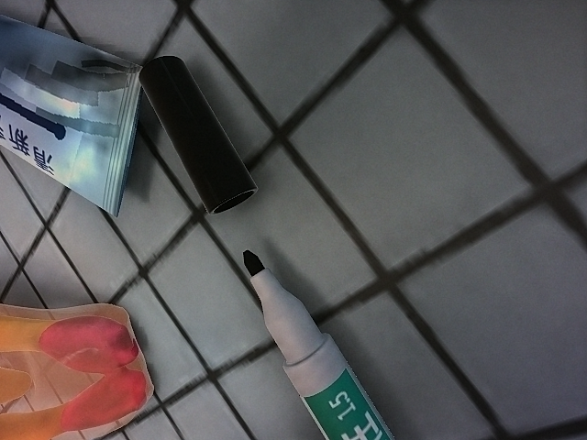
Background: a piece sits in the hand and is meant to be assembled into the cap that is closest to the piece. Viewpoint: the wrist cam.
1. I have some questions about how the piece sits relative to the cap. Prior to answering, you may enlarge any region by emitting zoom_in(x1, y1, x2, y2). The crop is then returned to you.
zoom_in(110, 170, 330, 390)
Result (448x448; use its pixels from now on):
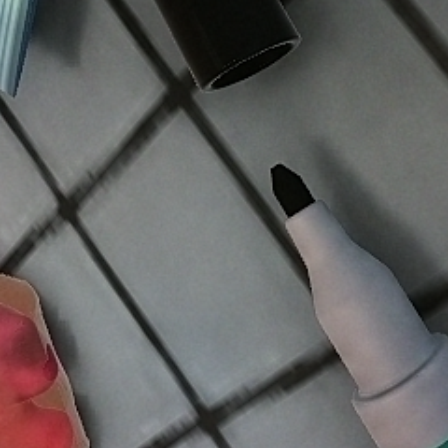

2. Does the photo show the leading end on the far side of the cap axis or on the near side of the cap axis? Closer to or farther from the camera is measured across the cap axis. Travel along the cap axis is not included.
far side

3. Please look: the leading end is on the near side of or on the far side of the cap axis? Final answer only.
far side

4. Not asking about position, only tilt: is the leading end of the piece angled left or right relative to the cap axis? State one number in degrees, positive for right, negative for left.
-2.7
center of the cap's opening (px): [252, 66]
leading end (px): [275, 165]
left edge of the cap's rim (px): [212, 87]
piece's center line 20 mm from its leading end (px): [353, 292]
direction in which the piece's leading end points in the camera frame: [-0.53, -0.84, 0.08]
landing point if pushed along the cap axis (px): [229, 82]
